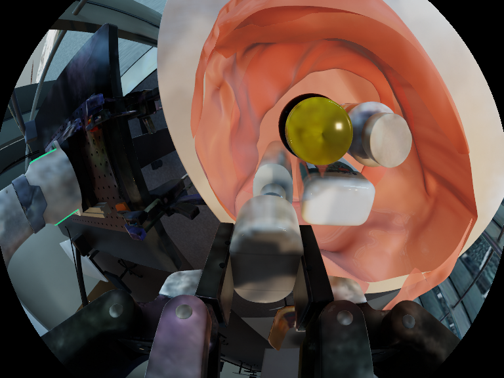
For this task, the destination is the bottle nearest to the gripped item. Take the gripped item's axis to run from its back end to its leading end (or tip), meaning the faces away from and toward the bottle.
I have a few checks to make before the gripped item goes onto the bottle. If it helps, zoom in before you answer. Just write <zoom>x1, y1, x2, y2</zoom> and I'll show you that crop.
<zoom>190, 130, 340, 280</zoom>
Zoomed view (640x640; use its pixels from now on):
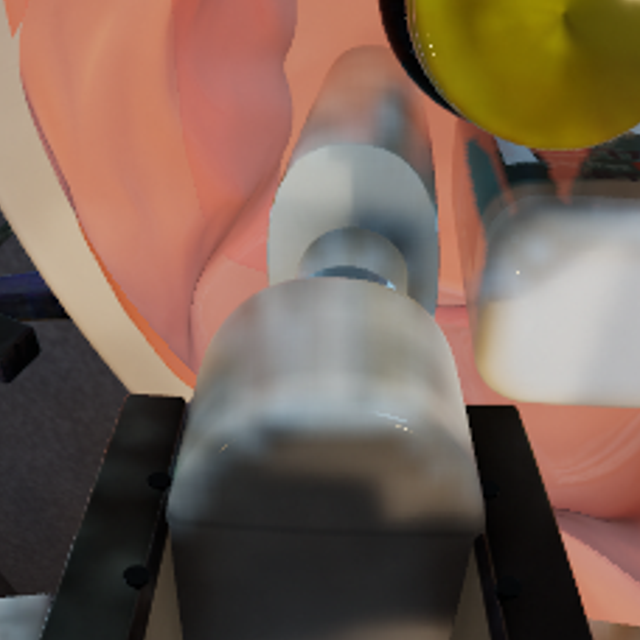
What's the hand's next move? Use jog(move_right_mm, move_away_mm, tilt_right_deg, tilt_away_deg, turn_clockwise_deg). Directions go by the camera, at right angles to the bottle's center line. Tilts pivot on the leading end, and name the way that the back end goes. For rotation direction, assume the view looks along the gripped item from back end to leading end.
jog(0.2, 1.7, -5, 2, 0)
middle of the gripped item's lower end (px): (322, 467)
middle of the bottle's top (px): (346, 321)
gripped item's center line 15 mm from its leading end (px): (320, 569)
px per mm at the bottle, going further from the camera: 5.9
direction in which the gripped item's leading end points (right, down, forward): [0.07, -0.40, 0.91]
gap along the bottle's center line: 34 mm
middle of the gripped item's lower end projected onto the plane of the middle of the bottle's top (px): (346, 311)
